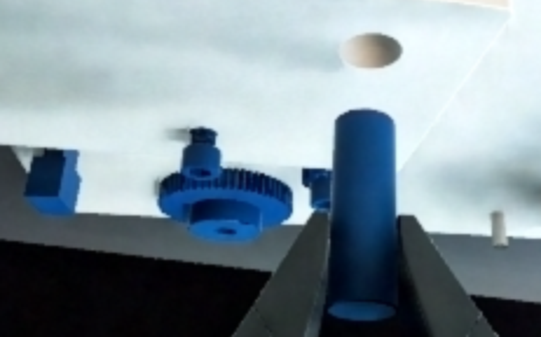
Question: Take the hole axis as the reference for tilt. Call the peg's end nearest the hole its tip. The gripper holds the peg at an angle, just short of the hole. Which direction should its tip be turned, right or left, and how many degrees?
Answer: Left, 2 degrees
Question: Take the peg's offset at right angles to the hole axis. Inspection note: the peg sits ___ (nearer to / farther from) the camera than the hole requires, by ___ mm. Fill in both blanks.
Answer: Farther from, 4.2 mm
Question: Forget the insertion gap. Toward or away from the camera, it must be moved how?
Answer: Toward the camera
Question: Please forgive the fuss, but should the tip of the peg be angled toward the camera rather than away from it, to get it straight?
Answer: Yes
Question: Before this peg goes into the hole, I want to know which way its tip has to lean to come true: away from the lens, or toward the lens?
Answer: Toward the lens
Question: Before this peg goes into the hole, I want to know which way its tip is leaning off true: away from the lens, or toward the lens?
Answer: Away from the lens
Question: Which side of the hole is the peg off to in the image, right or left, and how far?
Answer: Left, 2.1 mm
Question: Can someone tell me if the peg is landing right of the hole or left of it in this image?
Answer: It's landing left of it.
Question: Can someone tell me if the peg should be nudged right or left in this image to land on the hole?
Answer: It should be nudged right.
